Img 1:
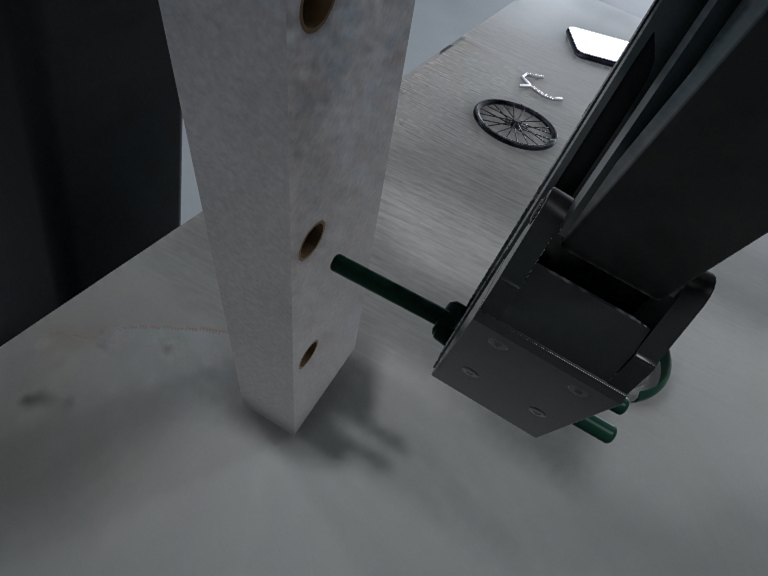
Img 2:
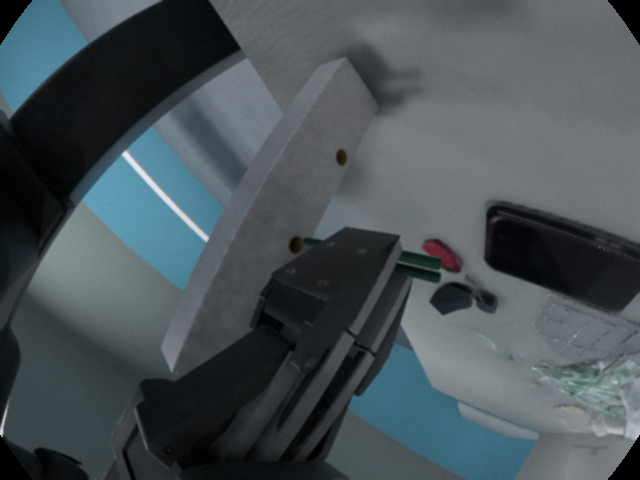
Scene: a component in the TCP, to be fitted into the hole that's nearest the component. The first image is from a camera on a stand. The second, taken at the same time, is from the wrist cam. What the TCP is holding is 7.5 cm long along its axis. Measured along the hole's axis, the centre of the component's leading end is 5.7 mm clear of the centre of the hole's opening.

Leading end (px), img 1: (332, 260)
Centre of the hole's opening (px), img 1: (312, 240)
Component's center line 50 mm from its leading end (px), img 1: (522, 367)
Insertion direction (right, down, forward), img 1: [-0.86, -0.48, 0.18]
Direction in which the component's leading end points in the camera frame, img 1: [-0.87, -0.49, 0.11]
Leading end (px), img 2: (305, 241)
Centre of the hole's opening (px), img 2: (296, 245)
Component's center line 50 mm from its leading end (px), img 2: (385, 259)
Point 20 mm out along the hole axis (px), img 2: (321, 254)
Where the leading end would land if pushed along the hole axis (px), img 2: (298, 238)
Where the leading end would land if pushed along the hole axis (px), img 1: (312, 249)
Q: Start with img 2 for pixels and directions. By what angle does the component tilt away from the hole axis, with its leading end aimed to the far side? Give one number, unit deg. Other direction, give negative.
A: 1
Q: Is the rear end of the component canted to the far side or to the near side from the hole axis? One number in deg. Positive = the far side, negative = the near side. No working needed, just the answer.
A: -1
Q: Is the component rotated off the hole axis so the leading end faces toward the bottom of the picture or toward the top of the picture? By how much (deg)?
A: Down, 4 degrees
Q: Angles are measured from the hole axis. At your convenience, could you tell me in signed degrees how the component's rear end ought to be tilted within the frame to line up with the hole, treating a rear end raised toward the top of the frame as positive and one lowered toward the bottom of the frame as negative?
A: -4°
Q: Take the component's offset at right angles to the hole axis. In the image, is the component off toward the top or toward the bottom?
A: Top
